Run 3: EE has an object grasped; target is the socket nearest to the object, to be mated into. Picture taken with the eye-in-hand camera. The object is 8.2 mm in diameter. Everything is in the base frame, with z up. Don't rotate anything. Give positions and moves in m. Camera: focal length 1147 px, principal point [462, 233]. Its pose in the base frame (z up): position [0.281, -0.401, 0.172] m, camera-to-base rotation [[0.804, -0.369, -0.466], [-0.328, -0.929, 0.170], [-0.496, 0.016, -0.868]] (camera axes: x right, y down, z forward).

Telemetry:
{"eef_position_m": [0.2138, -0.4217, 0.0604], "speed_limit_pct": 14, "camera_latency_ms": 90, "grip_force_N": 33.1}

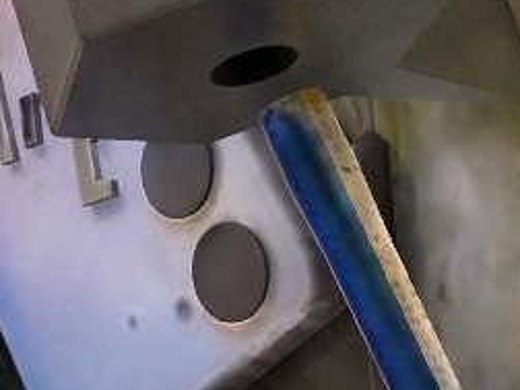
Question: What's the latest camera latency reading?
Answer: 90 ms

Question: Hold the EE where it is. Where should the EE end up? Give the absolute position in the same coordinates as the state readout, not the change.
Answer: [0.2138, -0.4217, 0.0604]

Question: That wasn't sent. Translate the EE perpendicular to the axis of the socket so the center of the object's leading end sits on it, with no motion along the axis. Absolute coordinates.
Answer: [0.2158, -0.4217, 0.0674]
